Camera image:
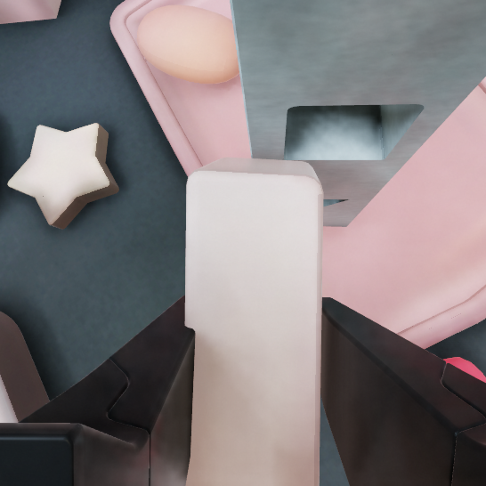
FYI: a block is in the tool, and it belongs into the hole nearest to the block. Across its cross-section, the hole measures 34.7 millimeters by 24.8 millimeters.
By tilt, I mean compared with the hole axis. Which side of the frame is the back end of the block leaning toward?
Left
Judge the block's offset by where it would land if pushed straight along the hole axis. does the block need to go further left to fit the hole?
no
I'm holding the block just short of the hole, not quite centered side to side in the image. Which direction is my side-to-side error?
Leftward.
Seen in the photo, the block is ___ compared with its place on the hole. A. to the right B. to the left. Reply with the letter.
B
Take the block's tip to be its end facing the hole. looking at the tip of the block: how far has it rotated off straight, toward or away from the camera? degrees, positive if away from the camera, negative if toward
-22°
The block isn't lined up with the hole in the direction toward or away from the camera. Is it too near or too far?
Too near
